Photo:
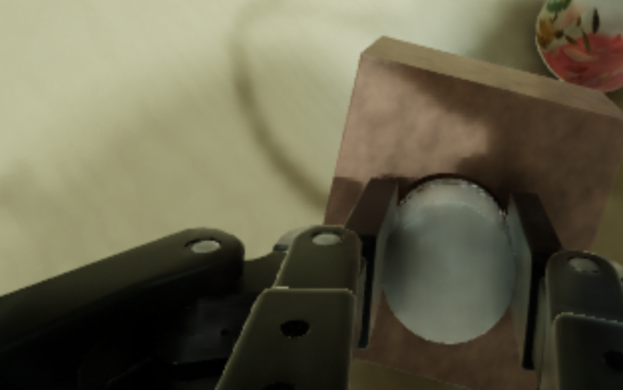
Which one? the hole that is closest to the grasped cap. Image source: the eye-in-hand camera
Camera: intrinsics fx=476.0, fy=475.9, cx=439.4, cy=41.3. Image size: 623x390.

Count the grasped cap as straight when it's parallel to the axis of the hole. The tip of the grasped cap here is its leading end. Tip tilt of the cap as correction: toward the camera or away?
As correction, the tip should be tilted 17° toward the camera.
